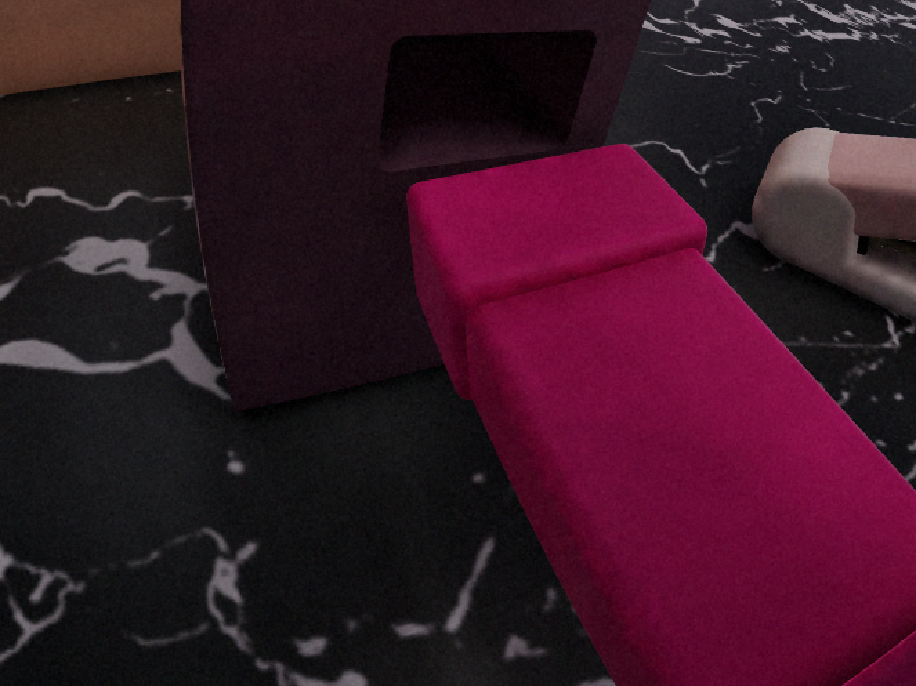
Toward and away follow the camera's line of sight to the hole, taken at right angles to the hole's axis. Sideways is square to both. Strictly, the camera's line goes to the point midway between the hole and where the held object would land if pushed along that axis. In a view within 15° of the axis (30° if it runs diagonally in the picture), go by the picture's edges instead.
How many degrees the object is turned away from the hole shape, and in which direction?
9° counterclockwise

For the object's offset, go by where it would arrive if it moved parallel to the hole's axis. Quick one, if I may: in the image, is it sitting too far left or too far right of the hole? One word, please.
left

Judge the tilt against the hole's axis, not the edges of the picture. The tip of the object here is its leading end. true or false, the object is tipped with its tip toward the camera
false

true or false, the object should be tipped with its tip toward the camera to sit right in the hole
true
